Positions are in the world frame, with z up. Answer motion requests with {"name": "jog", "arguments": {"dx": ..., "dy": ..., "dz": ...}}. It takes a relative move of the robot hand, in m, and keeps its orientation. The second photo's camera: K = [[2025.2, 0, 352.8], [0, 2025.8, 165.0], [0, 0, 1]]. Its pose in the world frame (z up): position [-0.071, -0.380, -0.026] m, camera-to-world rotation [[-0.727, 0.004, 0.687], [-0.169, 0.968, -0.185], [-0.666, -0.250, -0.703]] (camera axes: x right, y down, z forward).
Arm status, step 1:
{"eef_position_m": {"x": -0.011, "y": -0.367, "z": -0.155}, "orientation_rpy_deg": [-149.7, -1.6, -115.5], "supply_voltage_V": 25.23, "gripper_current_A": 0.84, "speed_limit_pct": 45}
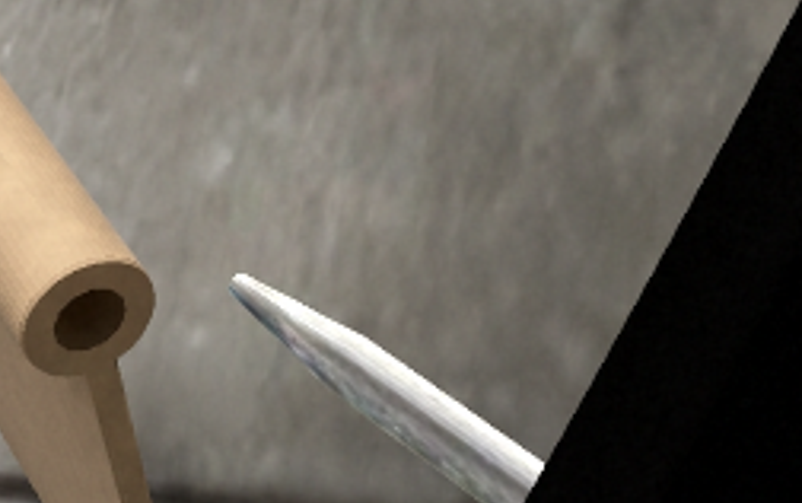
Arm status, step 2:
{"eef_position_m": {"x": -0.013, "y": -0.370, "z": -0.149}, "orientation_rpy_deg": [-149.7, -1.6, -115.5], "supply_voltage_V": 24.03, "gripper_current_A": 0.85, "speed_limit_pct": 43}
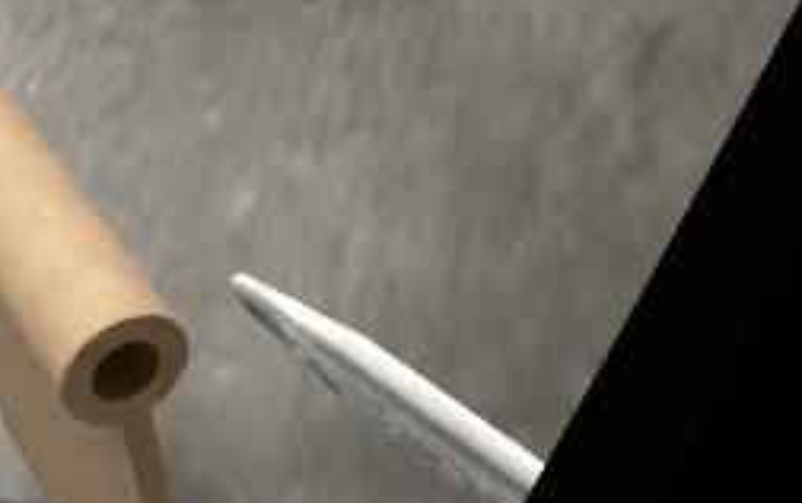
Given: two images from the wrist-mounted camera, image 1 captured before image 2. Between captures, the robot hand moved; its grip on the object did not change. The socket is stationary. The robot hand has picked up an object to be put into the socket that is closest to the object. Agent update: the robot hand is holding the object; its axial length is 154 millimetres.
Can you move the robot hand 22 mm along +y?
{"name": "jog", "arguments": {"dx": 0.000, "dy": 0.022, "dz": 0.000}}

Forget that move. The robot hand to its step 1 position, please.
{"name": "jog", "arguments": {"dx": 0.002, "dy": 0.003, "dz": -0.006}}
